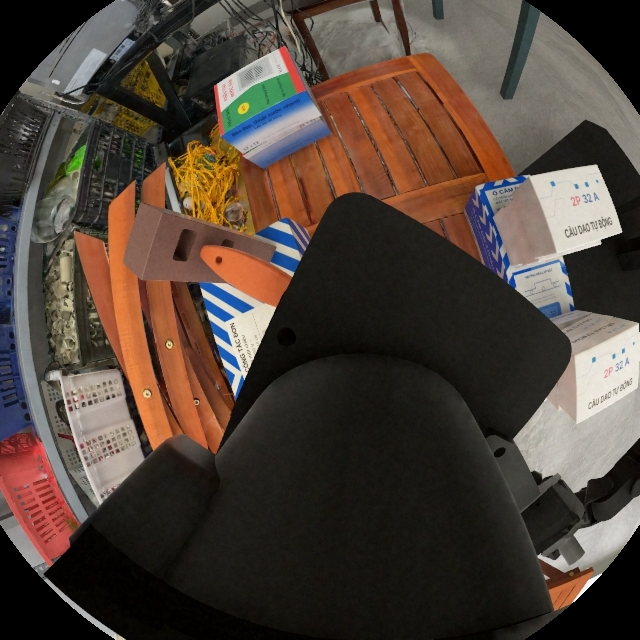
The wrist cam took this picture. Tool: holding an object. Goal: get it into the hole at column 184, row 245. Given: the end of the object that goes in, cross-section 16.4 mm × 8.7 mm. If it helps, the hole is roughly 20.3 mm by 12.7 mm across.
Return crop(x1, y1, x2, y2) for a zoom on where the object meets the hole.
crop(150, 180, 290, 320)
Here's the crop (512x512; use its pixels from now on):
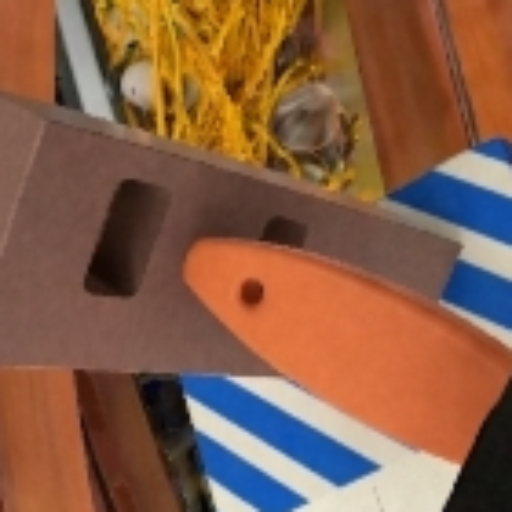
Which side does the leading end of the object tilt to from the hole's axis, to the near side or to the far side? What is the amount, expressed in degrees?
near side, 15 degrees
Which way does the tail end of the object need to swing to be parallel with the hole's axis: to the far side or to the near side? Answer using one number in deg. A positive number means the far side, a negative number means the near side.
-15
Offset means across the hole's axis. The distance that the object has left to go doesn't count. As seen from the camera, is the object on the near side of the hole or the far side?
far
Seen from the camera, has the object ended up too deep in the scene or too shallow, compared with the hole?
Too deep
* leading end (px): (194, 256)
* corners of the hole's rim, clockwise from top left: (120, 176), (175, 189), (135, 299), (79, 293)
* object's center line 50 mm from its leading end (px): (433, 379)
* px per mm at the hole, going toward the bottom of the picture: 6.1
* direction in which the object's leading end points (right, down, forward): [-0.88, -0.47, 0.02]
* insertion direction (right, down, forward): [-0.83, -0.48, 0.27]
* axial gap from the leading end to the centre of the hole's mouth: 3 mm
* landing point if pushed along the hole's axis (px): (186, 251)
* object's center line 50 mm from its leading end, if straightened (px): (400, 372)
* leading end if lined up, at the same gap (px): (136, 245)
